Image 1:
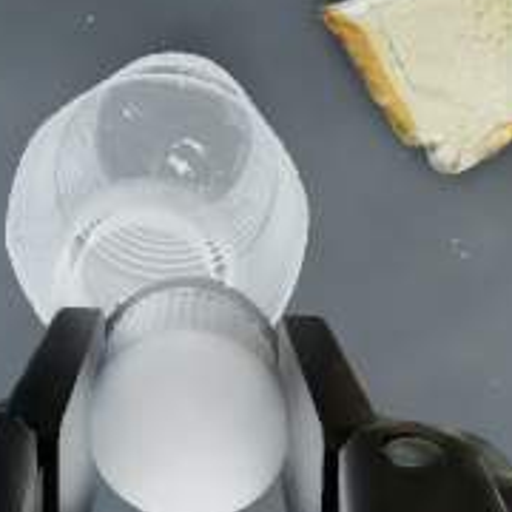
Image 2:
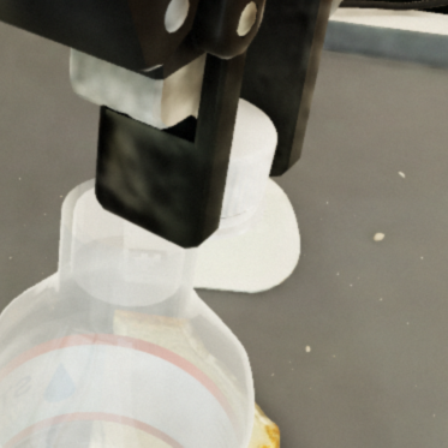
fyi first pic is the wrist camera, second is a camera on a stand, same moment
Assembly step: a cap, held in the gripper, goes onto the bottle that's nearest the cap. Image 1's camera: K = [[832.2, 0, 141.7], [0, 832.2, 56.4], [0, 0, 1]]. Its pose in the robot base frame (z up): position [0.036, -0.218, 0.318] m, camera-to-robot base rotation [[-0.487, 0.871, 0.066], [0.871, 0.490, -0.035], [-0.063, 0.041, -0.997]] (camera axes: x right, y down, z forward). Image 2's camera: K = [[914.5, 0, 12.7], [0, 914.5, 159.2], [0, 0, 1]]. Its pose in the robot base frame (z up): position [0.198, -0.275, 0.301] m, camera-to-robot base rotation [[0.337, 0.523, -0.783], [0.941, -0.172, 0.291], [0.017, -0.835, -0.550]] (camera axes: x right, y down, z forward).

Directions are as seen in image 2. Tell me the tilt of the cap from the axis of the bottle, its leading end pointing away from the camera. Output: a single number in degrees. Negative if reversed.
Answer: 1
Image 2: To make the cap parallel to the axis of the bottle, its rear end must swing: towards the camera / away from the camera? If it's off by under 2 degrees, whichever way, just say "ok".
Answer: ok
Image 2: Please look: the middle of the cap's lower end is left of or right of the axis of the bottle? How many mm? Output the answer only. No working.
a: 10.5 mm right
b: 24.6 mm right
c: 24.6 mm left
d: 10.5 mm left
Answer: a
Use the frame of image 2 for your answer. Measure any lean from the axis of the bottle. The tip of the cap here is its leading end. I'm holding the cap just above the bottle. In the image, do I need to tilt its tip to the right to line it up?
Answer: Yes
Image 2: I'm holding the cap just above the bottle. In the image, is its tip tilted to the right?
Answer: No
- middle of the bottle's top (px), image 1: (141, 299)
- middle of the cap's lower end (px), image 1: (188, 368)
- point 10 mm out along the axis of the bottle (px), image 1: (136, 323)
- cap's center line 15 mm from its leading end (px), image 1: (187, 422)
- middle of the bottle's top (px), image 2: (132, 214)
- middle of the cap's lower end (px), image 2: (191, 195)
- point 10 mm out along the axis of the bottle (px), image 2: (137, 170)
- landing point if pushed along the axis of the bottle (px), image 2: (188, 215)
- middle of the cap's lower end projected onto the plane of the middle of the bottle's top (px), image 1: (188, 354)
